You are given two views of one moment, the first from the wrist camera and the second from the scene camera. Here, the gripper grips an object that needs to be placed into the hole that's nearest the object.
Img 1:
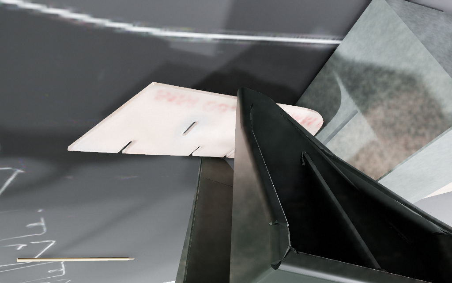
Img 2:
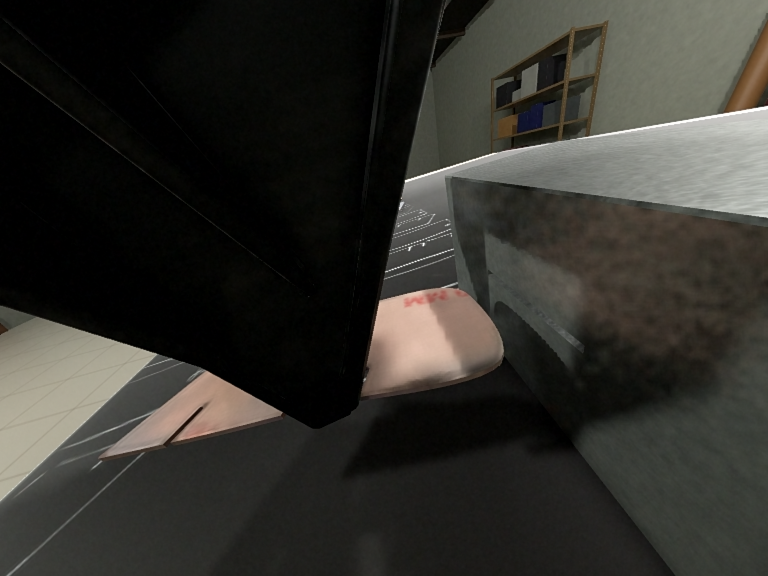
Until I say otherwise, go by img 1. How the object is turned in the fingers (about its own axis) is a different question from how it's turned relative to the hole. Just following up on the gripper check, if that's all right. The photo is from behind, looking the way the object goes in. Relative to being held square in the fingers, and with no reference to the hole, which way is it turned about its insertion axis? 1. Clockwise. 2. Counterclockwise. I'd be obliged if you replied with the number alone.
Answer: 1
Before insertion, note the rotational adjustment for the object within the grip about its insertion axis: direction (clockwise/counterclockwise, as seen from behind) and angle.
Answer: Counterclockwise, 4°
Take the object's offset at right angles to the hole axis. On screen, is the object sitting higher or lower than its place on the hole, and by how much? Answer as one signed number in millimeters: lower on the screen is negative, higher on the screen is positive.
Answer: -1 mm
